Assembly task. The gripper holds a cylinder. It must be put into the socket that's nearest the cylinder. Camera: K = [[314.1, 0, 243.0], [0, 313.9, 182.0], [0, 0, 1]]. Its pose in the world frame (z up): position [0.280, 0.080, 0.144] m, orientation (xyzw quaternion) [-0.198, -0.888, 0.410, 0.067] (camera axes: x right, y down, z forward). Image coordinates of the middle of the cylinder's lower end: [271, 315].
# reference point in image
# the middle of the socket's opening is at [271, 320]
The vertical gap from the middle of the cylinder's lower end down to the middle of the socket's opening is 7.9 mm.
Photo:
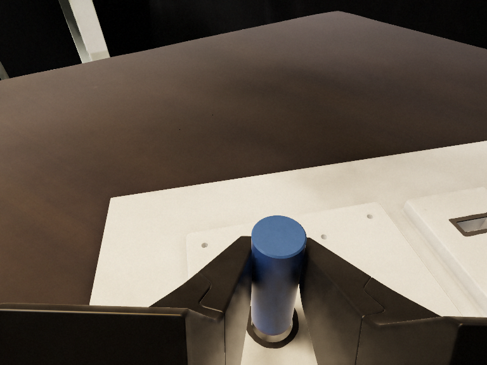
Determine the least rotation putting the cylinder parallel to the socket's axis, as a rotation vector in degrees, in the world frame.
[1, 1, 0]
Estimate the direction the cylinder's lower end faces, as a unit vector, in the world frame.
[0.03, -0.01, -1.00]
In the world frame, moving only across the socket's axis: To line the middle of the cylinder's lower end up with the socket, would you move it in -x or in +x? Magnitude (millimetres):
0.9 mm -x
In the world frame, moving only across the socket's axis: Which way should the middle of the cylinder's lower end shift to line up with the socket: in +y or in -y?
-y
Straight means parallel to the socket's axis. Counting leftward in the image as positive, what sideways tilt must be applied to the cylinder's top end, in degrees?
2°
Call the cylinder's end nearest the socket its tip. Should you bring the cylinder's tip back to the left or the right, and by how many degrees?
The right, 2°
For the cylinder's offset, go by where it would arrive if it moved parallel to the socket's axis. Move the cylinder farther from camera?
Yes
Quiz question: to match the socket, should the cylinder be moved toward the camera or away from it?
Away from it
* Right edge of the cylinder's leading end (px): [292, 317]
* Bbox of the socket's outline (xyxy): [251, 301, 292, 342]
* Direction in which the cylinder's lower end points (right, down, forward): [0.02, 0.76, 0.66]
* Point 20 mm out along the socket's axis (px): [272, 295]
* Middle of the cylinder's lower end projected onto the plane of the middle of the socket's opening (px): [271, 324]
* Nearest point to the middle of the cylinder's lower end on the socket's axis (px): [272, 311]
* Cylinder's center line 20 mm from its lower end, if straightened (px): [272, 288]
